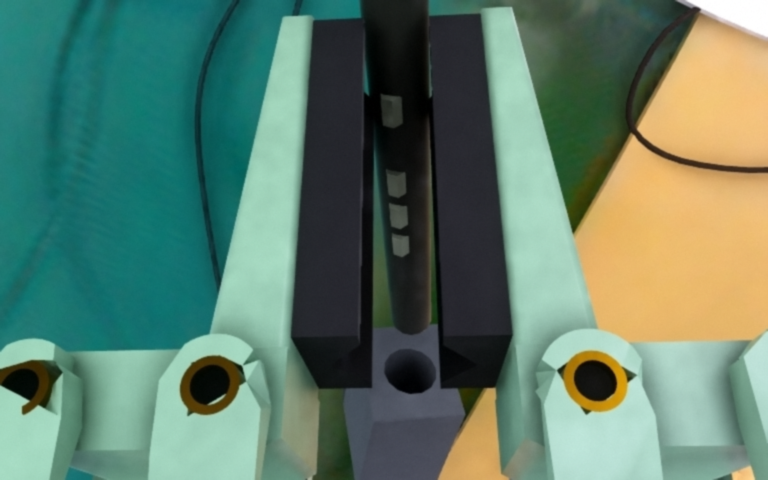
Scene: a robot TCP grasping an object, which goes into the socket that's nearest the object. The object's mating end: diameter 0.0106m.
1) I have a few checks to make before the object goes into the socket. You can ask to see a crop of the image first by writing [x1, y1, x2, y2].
[250, 170, 500, 420]
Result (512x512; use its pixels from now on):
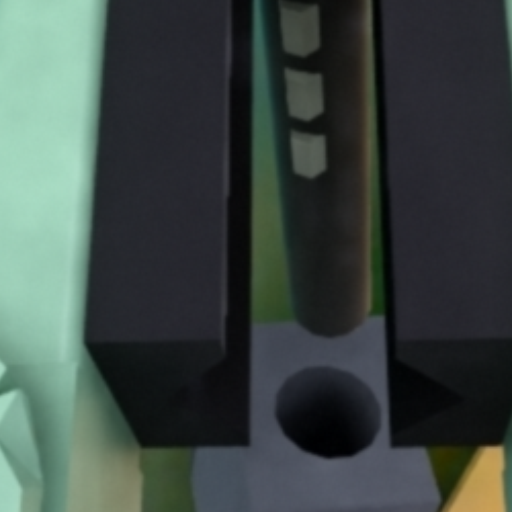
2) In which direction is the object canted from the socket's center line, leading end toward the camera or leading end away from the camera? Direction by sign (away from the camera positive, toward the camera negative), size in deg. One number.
+10
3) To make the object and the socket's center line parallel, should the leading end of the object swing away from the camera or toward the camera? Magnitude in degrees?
10 deg toward
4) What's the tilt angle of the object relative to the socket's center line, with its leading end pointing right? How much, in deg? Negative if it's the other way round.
+9
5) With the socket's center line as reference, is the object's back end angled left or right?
Left
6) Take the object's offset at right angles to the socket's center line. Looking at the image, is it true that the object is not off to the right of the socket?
Yes
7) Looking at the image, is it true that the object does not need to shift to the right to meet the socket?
No
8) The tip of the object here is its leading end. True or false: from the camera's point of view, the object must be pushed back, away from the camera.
True
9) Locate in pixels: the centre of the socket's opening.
[328, 411]
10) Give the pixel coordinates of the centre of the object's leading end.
[331, 307]
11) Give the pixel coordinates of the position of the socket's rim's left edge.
[275, 395]
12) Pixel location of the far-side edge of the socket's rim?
[339, 368]
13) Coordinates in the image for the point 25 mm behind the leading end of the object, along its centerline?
[324, 193]
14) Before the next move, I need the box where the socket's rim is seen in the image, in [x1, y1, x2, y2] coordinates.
[275, 366, 380, 458]
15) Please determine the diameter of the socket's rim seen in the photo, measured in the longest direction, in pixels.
109
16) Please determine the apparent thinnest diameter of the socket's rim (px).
89
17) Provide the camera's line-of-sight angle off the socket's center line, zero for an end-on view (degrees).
35
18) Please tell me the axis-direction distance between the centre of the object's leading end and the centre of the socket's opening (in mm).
23
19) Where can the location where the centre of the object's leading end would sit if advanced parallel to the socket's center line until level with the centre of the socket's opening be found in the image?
[304, 409]
